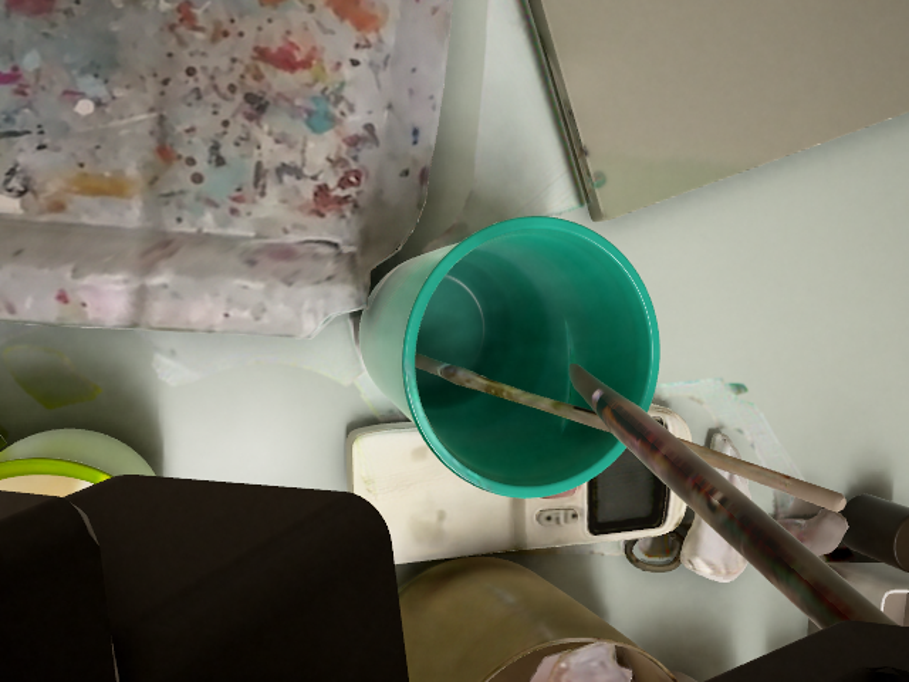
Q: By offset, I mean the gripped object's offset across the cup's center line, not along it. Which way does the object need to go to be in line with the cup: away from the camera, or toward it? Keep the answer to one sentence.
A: It needs to go toward the camera.
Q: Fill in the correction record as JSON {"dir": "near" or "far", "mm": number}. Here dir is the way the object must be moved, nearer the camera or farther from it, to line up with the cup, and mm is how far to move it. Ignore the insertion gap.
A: {"dir": "near", "mm": 4.6}
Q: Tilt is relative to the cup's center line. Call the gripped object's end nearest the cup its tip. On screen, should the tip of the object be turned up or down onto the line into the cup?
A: down
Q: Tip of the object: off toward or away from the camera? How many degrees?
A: Away, 10°
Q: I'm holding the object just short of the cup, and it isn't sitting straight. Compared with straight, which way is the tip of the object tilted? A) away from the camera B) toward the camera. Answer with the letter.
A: A
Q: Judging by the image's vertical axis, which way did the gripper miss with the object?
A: Down
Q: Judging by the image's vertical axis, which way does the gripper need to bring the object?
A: Up
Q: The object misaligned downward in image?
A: Yes
